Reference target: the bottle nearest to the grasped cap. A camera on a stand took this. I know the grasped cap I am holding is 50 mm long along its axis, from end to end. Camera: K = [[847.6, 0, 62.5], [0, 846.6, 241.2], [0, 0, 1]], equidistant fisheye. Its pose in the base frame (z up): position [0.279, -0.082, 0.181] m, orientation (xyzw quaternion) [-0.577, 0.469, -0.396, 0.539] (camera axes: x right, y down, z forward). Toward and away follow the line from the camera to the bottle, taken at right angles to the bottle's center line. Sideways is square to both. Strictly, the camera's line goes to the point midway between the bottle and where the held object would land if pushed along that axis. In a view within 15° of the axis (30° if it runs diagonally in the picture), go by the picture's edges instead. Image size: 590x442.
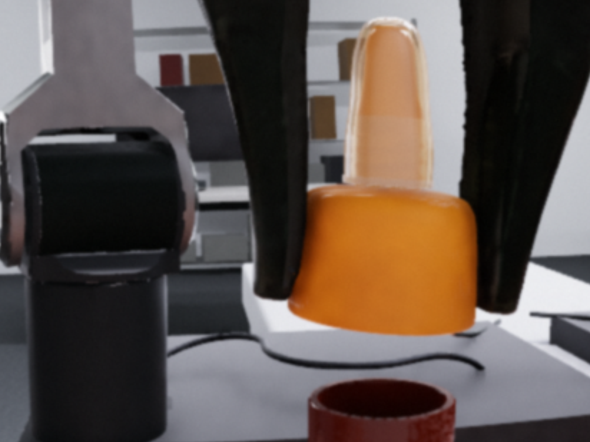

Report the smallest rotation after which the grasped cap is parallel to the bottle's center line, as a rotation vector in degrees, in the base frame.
[-5, -1, 0]
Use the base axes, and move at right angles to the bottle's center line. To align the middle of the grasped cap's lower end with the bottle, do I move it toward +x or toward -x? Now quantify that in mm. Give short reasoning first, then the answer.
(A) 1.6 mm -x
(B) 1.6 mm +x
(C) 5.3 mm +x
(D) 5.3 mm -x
Move to the right ≈ 0.6 mm, along [-0.13, -0.99, 0.00]
Move further from the camera ≈ -5.3 mm, along [0.99, -0.13, 0.00]
x: 0.6 × -0.13 + -5.3 × 0.99 = -5.3 mm
Final answer: D
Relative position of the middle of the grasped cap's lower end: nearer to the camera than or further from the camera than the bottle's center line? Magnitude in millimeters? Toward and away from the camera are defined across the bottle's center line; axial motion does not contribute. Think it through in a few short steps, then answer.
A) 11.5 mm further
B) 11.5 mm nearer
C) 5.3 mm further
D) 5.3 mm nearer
Lower end at [380, 316], bottle at [382, 397]
Gap along the axis ≈ 12.6 mm
Pushed straight on, it lands at [379, 388]
Its miss has a component of 9.0 px further from the camera
Scale that way ≈ 1.7 px/mm
Offset = 9.0 / 1.7 = 5.3 mm
Final answer: C
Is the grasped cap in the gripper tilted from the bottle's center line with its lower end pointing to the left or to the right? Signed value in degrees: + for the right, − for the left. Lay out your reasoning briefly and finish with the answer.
Lower end at [380, 316]
30 mm back along its center line: [393, 136]
If it were straight, that would be at [378, 135]
The difference has a component of 14.2 px to the right
At about 5.95 px/mm, that's 14.2 / 5.95 = 2.4 mm
Its top leans asin(2.4 / 30) = 5° that way, so its lower end points to the left
Final answer: -5
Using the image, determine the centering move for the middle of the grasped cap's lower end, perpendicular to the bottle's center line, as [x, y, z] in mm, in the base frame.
[-5.3, 0.1, 0.0]
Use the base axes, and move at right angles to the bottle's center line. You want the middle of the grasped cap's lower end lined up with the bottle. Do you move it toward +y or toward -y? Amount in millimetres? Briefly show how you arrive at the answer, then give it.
Move to the right ≈ 0.6 mm, along [-0.13, -0.99, 0.00]
Move further from the camera ≈ -5.3 mm, along [0.99, -0.13, 0.00]
y: 0.6 × -0.99 + -5.3 × -0.13 = 0.1 mm
Final answer: 0.1 mm +y
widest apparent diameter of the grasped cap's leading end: 188 px
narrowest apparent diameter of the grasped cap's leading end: 34 px
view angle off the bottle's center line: 73°
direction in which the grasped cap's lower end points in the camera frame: [-0.03, 0.99, 0.11]
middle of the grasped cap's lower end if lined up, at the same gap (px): [384, 322]
